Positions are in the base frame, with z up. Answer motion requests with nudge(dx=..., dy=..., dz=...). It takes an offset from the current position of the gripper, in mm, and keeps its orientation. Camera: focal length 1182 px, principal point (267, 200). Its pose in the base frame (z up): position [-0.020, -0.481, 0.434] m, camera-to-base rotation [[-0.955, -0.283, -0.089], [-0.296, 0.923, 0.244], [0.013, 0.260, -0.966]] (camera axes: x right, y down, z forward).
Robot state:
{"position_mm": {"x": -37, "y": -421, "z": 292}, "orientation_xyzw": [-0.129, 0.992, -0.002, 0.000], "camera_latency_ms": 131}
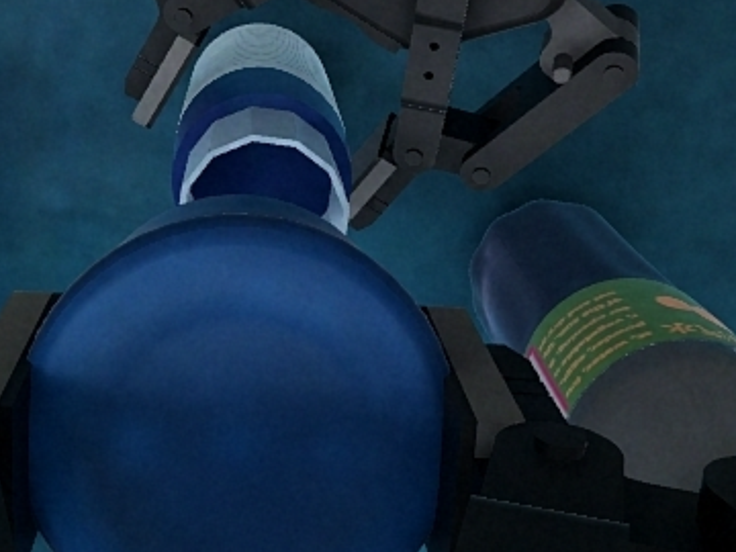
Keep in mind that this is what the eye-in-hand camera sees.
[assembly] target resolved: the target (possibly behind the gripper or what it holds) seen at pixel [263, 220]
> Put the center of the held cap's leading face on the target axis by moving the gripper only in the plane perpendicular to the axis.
nudge(dx=-7, dy=8, dz=0)
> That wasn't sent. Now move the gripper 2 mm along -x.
nudge(dx=-2, dy=0, dz=0)
